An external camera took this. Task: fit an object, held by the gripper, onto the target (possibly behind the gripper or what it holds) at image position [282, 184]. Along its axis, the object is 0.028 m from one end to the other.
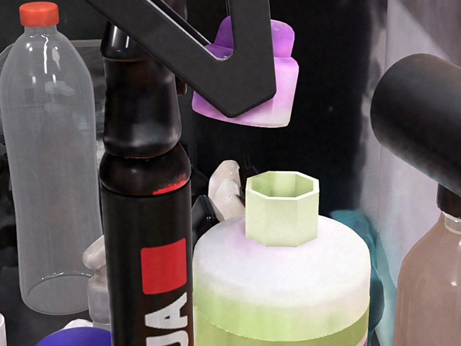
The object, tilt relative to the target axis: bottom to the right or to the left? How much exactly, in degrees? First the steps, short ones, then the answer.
Bottom at (239, 117)
10 mm back along its center line: (245, 82)
If it were straight, that would be at (239, 82)
The difference has a component of 6.0 px to the right
At about 3.63 px/mm, that's 6.0 / 3.63 = 1.7 mm
Its tail end leans asin(1.7 / 10) = 10° that way, so its bottom points to the left
Answer: left, 10°
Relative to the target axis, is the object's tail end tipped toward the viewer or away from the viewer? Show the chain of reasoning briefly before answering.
If it were straight, the object would be seen about 71° from end-on
It's seen about 82° from end-on
Its tail end leans 82 - 71 = 11° away from the viewer, so its bottom points toward the viewer
Answer: away
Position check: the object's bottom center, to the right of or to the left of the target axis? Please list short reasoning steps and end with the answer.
Bottom at (239, 117), target at (282, 184)
Gap along the axis ≈ 20.5 mm
Pushed straight on, it lands at (240, 185)
Its miss has a component of 42.1 px to the left
Scale that way ≈ 3.47 px/mm
Offset = 42.1 / 3.47 = 12.1 mm
Answer: left
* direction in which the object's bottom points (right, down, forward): [-0.17, 0.96, 0.21]
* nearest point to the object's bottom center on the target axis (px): (283, 116)
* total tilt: 15°
